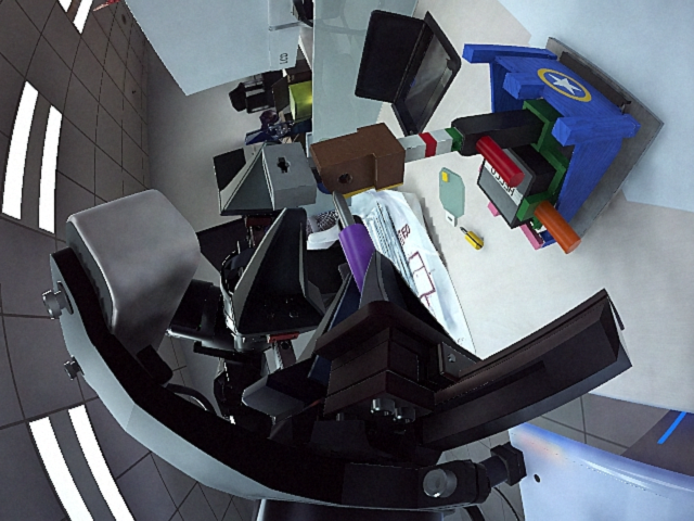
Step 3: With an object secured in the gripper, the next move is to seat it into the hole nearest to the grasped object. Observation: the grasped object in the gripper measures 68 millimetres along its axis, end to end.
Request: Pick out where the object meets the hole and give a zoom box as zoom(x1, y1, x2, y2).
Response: zoom(270, 130, 380, 240)
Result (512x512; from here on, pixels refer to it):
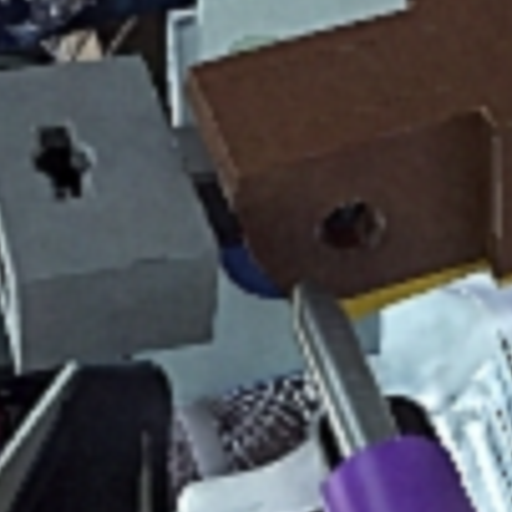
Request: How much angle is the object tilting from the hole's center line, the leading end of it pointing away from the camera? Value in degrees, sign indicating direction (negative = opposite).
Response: -4
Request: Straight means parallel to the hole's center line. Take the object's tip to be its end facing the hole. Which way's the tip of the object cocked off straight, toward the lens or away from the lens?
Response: Toward
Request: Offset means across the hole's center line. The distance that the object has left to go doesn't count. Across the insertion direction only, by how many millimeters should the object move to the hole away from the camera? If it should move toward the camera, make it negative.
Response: -2 mm
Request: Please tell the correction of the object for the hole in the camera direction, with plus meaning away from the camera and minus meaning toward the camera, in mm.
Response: -2 mm
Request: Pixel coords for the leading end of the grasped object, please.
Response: (305, 288)
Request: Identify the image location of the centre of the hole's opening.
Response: (350, 230)
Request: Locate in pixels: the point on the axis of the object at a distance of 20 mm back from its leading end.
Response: (356, 410)
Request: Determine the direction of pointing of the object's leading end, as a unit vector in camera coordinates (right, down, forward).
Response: [-0.32, -0.83, 0.46]
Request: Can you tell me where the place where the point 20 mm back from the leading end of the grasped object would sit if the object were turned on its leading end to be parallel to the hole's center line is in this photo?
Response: (356, 402)
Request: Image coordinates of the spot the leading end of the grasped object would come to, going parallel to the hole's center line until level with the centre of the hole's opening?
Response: (295, 266)
